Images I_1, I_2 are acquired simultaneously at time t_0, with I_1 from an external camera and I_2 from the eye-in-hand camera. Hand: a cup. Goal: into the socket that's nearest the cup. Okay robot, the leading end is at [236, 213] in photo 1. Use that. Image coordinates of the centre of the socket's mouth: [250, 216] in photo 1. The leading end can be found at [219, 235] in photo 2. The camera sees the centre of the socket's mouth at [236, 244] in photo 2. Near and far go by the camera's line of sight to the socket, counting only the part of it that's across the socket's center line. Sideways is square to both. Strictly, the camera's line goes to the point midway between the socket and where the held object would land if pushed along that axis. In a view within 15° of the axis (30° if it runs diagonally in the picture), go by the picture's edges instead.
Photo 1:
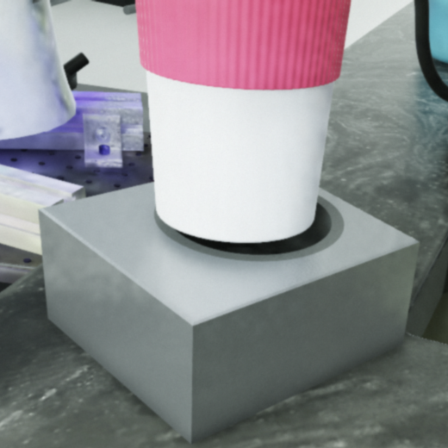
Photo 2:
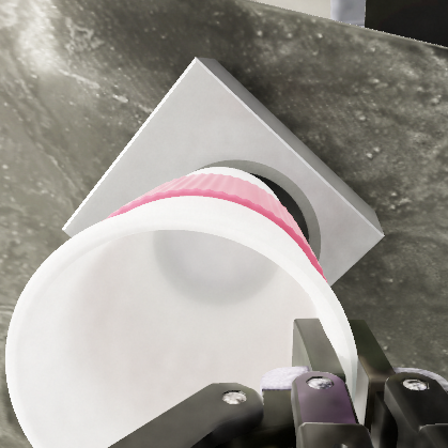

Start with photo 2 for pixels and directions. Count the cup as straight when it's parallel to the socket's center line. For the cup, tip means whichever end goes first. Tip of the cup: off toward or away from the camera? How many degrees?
Away, 3.1°
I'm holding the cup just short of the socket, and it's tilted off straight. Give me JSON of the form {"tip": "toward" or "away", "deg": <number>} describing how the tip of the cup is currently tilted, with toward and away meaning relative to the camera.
{"tip": "away", "deg": 3.1}
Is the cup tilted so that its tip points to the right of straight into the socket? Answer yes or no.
no
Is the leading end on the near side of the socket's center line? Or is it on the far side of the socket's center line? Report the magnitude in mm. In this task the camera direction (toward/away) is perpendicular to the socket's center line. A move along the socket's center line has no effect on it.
1.0 mm to the near side
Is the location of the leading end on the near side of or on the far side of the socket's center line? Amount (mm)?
1.0 mm to the near side
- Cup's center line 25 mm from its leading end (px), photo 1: [238, 158]
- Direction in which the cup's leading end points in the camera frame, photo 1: [-0.11, 0.88, 0.46]
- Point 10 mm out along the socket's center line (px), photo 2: [233, 249]
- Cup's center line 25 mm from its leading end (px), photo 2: [216, 248]
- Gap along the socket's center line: 3.9 mm
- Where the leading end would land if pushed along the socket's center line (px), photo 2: [221, 233]
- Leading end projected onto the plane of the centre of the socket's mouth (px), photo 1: [236, 222]
